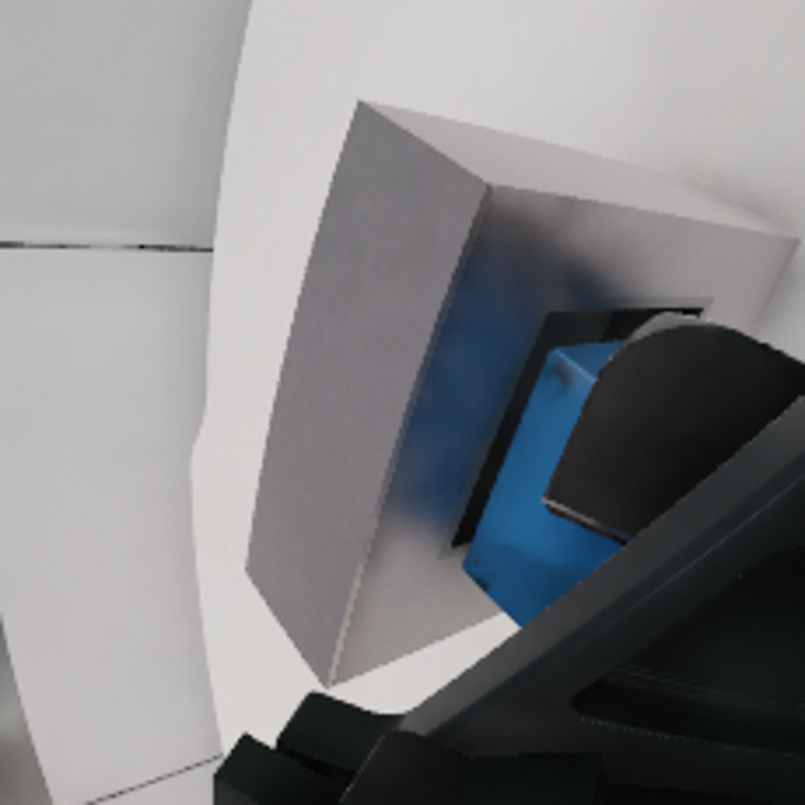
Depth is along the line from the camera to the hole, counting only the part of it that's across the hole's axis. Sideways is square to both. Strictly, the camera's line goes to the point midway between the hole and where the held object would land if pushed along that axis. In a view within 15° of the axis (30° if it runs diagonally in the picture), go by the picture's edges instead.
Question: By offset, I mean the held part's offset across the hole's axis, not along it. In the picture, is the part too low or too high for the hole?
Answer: It's too low in the picture.
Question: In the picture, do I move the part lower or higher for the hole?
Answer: Move it higher in the picture.
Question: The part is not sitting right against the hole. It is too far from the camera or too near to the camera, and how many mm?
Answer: Too far from the camera, by 3.9 mm.
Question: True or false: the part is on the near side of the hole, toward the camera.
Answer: False
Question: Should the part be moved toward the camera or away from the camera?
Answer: toward the camera
